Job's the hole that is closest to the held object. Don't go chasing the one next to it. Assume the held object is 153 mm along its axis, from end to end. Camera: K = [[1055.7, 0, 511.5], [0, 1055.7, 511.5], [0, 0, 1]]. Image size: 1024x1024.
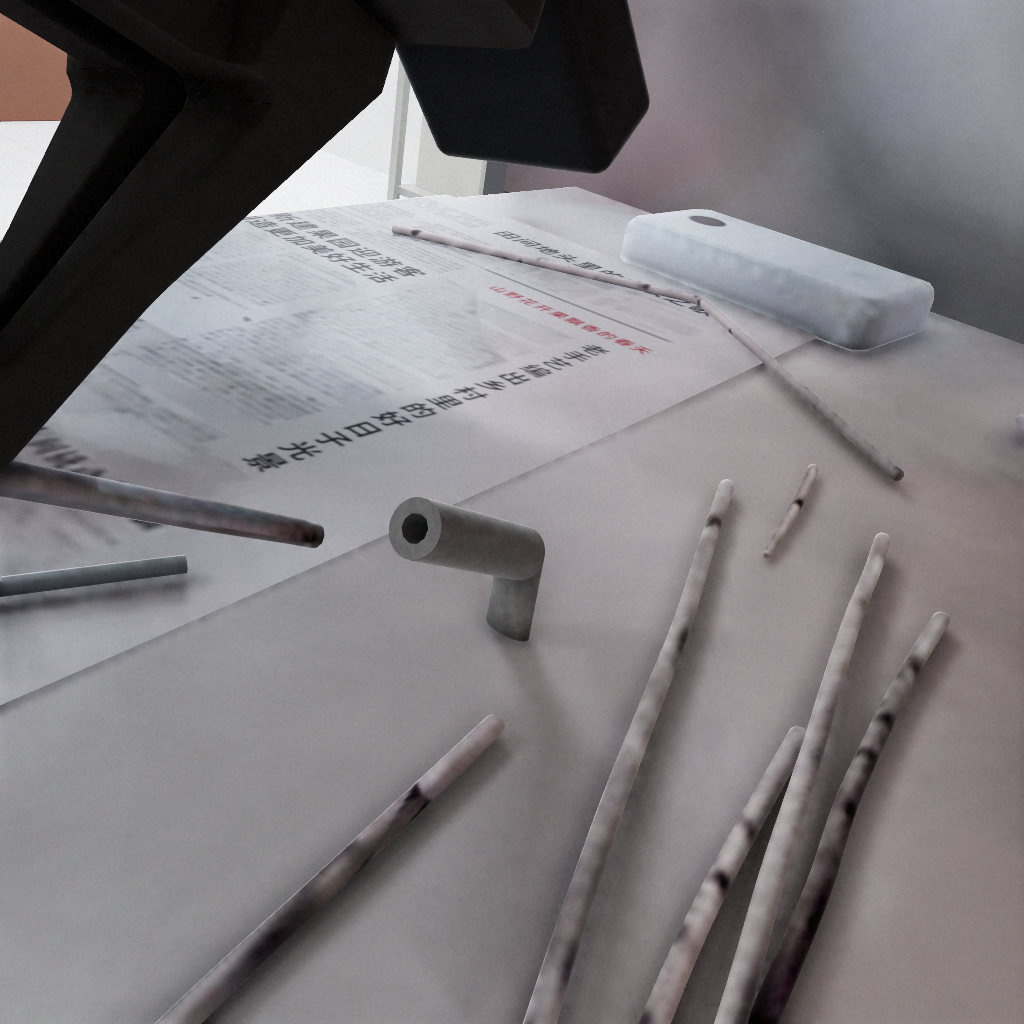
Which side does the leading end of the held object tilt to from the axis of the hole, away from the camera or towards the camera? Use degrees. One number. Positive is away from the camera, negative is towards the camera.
1
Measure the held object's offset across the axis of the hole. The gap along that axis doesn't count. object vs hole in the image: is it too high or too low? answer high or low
low
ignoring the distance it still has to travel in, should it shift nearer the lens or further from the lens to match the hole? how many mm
nearer the lens, 3 mm
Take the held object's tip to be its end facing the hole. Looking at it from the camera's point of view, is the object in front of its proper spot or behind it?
behind
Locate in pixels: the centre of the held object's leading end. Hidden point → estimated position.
[314, 535]
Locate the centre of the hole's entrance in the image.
[414, 528]
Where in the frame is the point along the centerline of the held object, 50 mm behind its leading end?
[86, 493]
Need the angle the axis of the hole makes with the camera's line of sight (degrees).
35°
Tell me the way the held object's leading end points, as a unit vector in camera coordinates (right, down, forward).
[0.48, 0.14, 0.87]
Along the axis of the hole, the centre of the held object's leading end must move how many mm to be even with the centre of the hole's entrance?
25 mm
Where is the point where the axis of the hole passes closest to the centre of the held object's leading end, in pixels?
[335, 509]
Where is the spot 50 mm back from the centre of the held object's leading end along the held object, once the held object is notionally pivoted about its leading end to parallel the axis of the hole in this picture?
[84, 490]
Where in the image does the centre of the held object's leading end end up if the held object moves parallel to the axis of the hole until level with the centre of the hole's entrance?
[395, 551]
